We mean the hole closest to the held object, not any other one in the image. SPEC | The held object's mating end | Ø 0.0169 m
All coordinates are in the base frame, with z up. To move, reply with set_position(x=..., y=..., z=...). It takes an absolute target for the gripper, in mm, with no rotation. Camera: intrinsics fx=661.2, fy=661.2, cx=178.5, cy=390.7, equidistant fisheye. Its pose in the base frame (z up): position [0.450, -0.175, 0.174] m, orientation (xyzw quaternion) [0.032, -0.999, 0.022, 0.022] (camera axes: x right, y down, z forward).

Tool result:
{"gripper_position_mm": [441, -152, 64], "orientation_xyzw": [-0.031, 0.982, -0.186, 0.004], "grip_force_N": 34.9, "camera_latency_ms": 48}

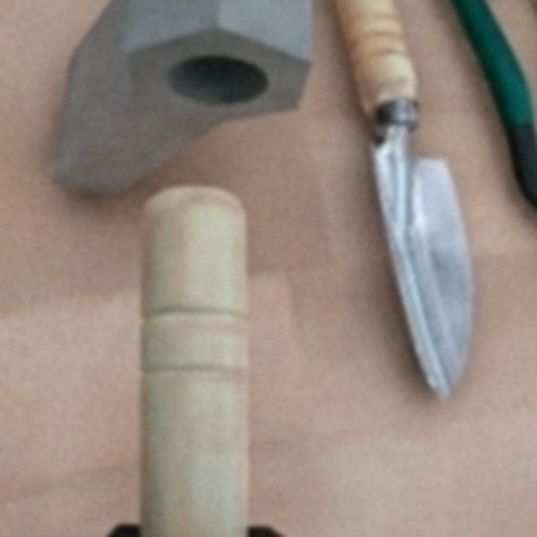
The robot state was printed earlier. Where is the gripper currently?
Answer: [441, -152, 64]
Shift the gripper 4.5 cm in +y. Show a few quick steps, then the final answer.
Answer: Now at [441, -152, 64]
Move by [0, 45, 0]
x: 441 + 0 = 441
y: -152 + 45 = -107
z: 64 + 0 = 64
Answer: set_position(x=441, y=-107, z=64)
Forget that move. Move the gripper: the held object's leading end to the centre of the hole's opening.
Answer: set_position(x=438, y=-176, z=62)
